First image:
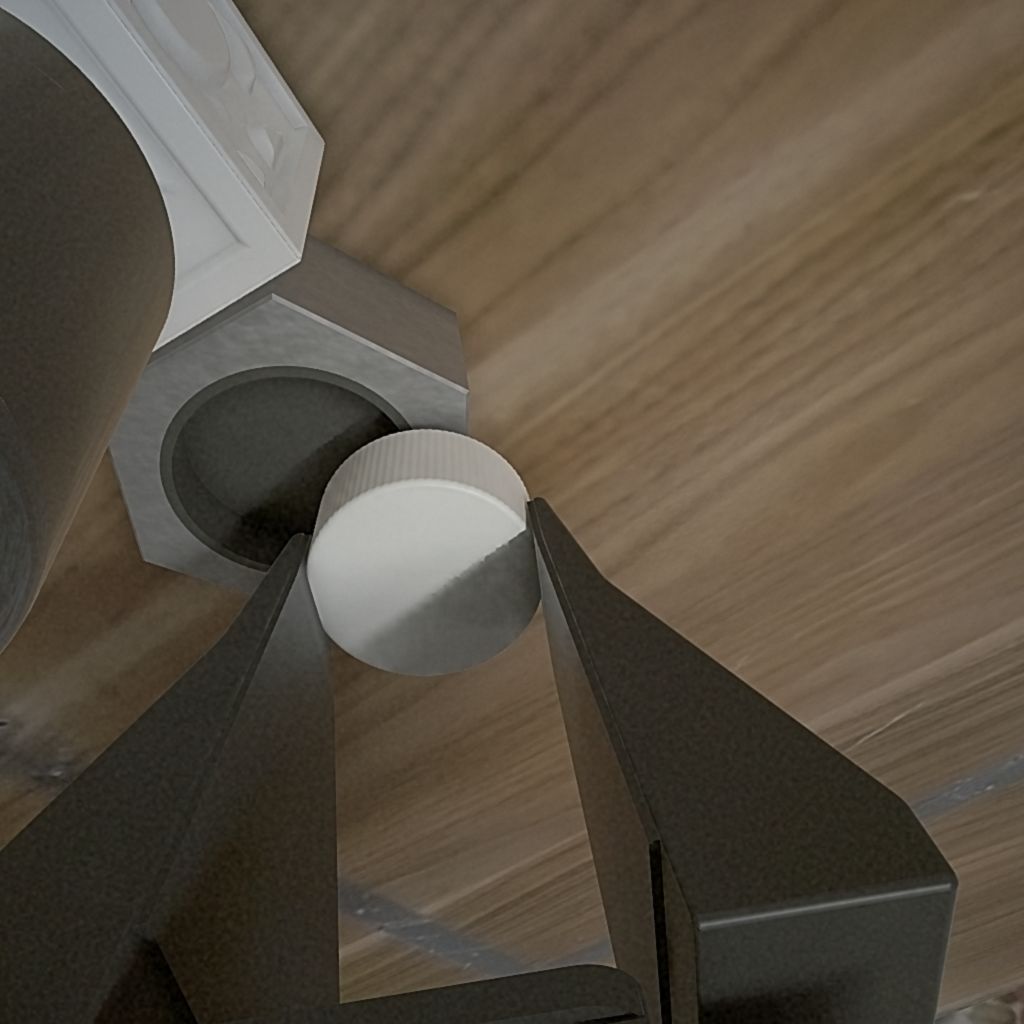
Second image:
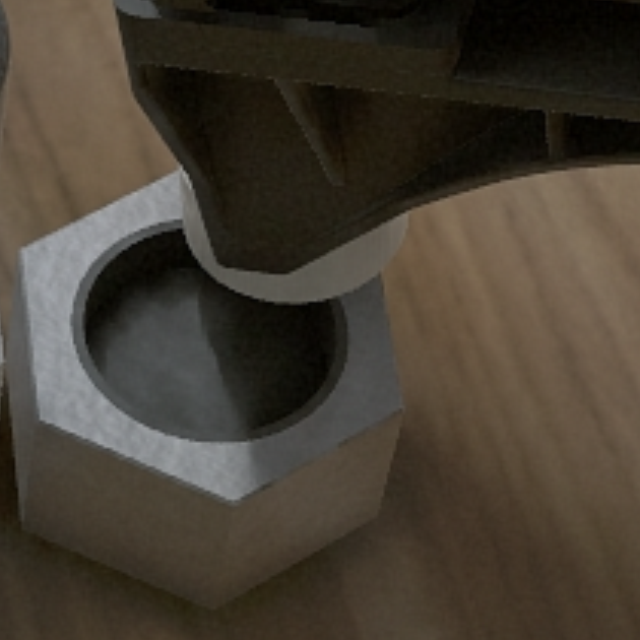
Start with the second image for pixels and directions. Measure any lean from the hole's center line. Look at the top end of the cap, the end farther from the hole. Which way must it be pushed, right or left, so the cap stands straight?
Right

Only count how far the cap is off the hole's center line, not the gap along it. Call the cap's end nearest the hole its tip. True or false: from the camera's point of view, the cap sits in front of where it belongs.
False

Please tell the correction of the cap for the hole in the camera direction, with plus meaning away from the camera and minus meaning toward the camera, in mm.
-20.4 mm

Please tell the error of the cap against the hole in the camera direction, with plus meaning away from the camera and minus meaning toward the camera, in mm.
+20.4 mm

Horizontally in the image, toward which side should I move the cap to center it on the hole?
The left.

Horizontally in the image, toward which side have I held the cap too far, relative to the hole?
The right.
